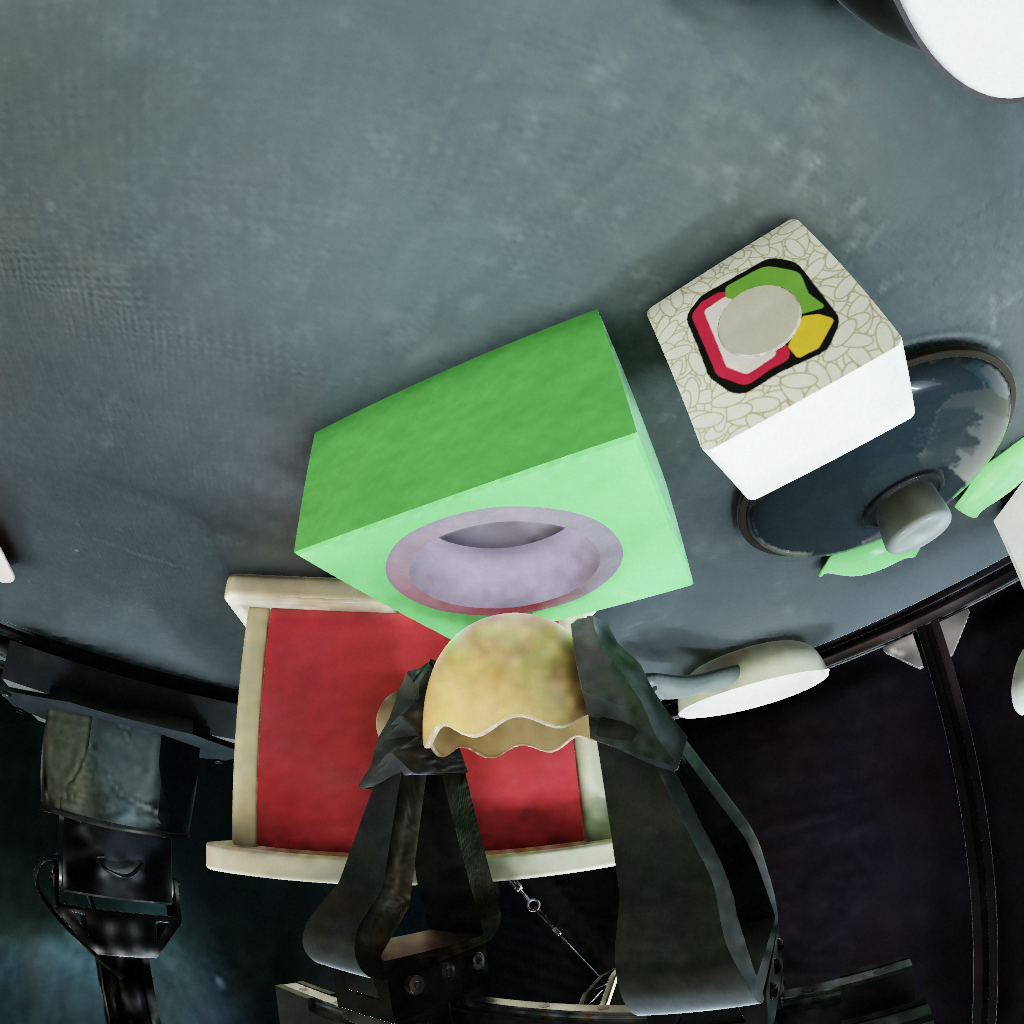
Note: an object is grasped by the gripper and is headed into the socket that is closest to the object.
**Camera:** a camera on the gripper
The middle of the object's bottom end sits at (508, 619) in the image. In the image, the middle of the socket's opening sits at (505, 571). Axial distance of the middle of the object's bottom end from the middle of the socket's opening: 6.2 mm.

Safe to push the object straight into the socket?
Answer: No. Shift the object 14 mm toward the camera. Then push it straight in.
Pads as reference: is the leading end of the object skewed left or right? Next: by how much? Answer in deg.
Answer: Right, 1 degree
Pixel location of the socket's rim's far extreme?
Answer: (507, 607)
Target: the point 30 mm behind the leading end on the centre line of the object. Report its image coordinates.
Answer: (518, 742)
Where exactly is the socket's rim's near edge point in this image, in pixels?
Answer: (501, 521)
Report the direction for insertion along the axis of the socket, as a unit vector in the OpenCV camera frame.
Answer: [-0.08, -0.84, 0.54]
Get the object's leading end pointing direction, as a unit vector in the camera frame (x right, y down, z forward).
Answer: [-0.08, -0.83, 0.55]
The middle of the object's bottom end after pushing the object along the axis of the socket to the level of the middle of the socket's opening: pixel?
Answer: (506, 596)
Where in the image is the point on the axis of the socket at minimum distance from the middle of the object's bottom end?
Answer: (507, 597)
